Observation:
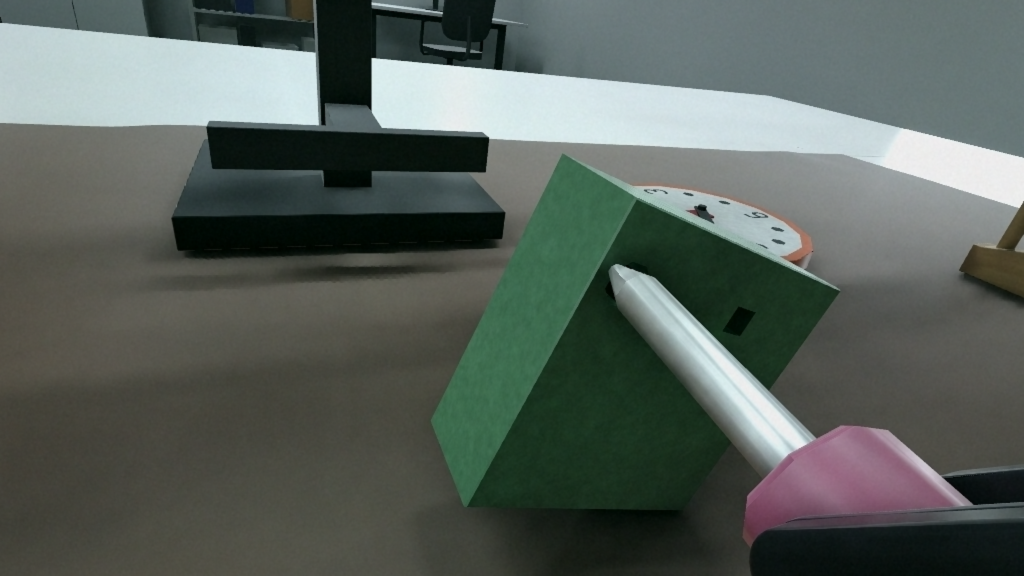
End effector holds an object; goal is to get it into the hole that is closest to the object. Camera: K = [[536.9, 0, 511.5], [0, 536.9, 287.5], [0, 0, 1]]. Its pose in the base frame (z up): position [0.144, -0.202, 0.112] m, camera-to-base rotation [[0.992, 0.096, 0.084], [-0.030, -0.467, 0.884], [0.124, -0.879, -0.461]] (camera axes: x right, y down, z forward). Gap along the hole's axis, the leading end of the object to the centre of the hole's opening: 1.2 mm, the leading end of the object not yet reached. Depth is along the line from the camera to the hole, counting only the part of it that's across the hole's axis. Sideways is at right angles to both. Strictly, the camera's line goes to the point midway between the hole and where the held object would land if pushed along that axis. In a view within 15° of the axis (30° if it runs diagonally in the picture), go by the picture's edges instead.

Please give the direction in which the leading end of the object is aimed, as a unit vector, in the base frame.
[-0.36, 0.93, 0.12]
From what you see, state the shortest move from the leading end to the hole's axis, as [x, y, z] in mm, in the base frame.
[4.4, 1.7, -4.1]
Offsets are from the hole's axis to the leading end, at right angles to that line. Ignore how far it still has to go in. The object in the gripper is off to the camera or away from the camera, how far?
To the camera, 6.2 mm.
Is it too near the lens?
Yes
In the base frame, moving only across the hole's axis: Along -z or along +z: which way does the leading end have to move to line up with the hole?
-z
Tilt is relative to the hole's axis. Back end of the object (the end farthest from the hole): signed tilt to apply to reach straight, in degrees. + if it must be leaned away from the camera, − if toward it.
-4°
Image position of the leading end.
[614, 269]
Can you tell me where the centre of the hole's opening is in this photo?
[627, 285]
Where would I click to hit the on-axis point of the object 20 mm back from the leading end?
[685, 346]
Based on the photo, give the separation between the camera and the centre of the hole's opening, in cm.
9.8 cm
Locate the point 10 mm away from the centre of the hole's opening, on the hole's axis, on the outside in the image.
[661, 314]
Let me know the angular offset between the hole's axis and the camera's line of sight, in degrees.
46
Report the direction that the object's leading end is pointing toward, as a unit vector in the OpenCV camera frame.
[-0.37, -0.57, 0.73]
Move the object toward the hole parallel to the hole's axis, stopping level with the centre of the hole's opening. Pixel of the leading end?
[610, 266]
